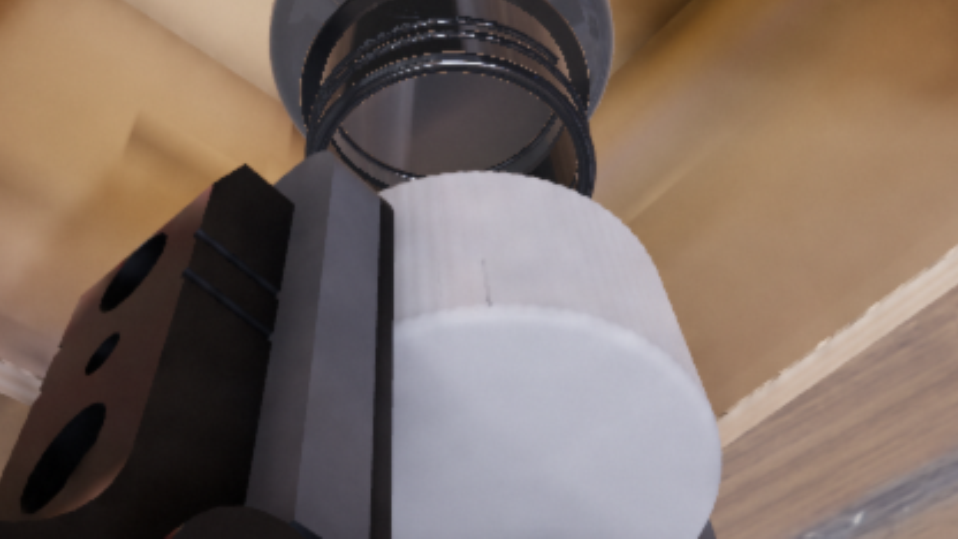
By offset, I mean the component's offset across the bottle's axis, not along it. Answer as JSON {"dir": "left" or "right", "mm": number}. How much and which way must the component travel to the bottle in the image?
{"dir": "left", "mm": 0.7}
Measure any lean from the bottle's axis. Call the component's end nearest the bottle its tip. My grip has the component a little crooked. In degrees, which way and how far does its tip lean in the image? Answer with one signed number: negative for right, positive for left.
2°
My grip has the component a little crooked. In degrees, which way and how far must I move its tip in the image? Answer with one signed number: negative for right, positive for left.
-2°
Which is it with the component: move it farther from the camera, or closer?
Move it closer to the camera, 0.6 mm.
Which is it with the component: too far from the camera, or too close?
Too far from the camera, 0.6 mm.
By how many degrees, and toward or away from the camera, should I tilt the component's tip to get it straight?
5 degrees, toward the camera.
